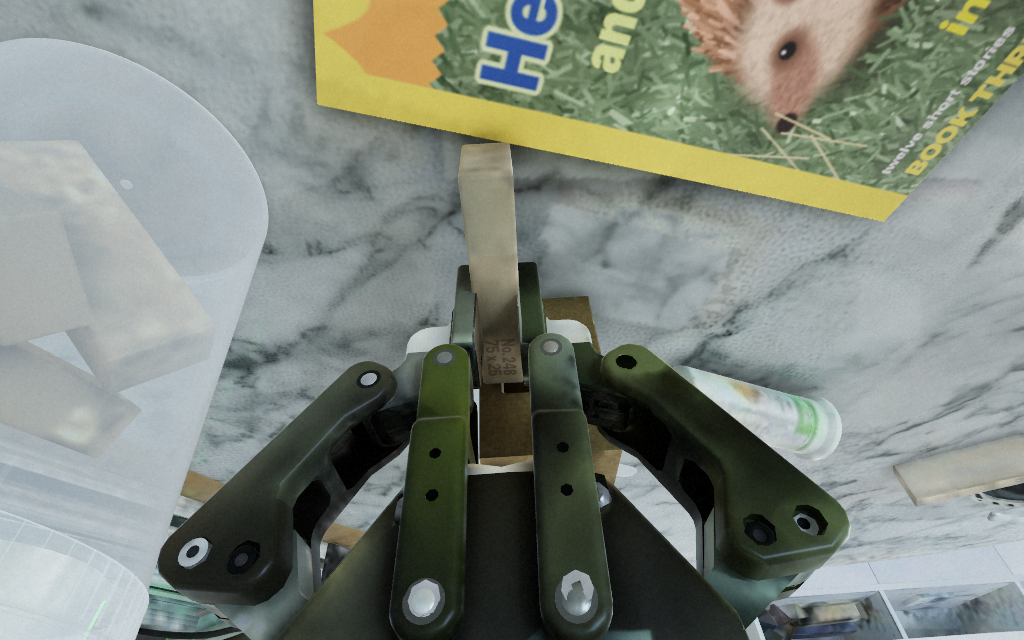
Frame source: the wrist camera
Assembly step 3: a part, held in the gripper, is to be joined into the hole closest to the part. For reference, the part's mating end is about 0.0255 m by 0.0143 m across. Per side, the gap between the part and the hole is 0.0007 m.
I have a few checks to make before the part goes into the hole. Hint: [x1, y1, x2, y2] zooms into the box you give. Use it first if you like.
[320, 100, 750, 530]
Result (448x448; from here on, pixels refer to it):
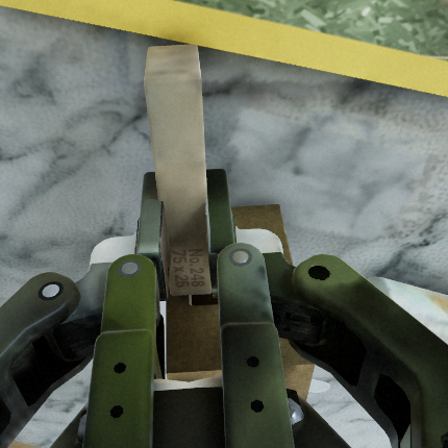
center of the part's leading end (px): (190, 270)
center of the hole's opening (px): (209, 274)
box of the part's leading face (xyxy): [170, 245, 212, 297]
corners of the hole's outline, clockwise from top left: (187, 247), (228, 245), (235, 303), (189, 306)
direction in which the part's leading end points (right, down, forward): [0.05, 0.78, 0.62]
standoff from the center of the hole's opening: 2.6 mm
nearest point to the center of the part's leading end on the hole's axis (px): (209, 269)
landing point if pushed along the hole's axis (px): (190, 274)
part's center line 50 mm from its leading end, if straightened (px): (179, 159)
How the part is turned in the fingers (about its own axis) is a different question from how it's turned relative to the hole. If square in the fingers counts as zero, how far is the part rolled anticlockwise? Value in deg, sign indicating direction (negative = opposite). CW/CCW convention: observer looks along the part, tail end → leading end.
0.9
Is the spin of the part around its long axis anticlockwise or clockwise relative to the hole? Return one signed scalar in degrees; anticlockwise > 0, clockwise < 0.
0.2
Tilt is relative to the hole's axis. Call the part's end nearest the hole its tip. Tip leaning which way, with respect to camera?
Toward the camera.
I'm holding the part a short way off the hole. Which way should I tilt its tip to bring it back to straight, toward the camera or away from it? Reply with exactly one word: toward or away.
away
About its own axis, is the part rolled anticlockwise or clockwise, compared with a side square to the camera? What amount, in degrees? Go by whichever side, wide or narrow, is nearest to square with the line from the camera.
clockwise, 2.0 degrees
